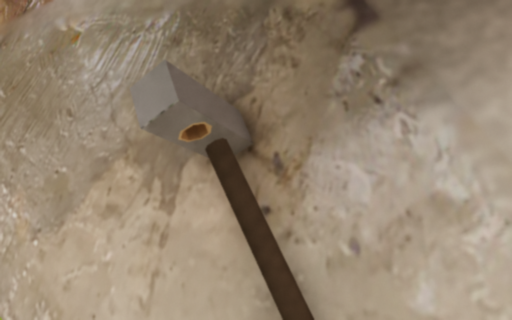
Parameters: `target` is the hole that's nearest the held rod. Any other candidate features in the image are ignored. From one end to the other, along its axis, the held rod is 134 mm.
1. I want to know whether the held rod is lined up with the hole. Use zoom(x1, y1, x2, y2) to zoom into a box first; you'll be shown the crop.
zoom(130, 90, 260, 220)
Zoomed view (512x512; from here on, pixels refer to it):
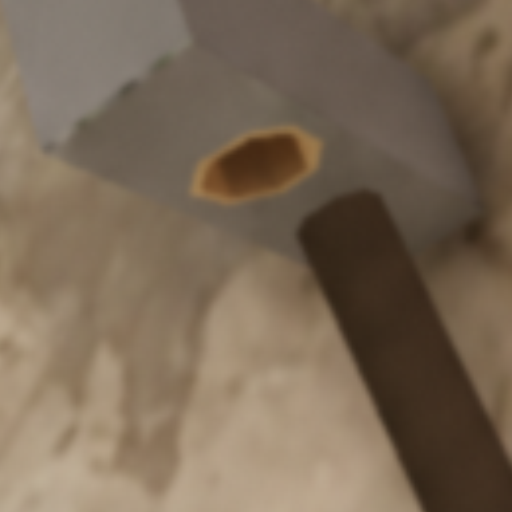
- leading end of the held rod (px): (338, 214)
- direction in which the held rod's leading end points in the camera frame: [-0.43, -0.85, 0.31]
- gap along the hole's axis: 13.0 mm
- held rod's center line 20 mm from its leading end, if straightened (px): (388, 347)

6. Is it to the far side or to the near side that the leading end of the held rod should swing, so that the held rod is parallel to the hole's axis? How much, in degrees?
far side, 8 degrees

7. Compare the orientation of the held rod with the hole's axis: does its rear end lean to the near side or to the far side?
far side

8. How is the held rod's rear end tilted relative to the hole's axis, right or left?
right

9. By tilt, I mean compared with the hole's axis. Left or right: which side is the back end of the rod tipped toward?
Right

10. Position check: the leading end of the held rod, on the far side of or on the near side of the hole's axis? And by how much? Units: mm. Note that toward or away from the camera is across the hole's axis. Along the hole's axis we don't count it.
near side, 3.4 mm

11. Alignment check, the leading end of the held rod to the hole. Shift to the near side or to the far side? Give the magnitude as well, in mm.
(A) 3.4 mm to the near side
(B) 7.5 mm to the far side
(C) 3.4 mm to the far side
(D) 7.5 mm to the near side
C
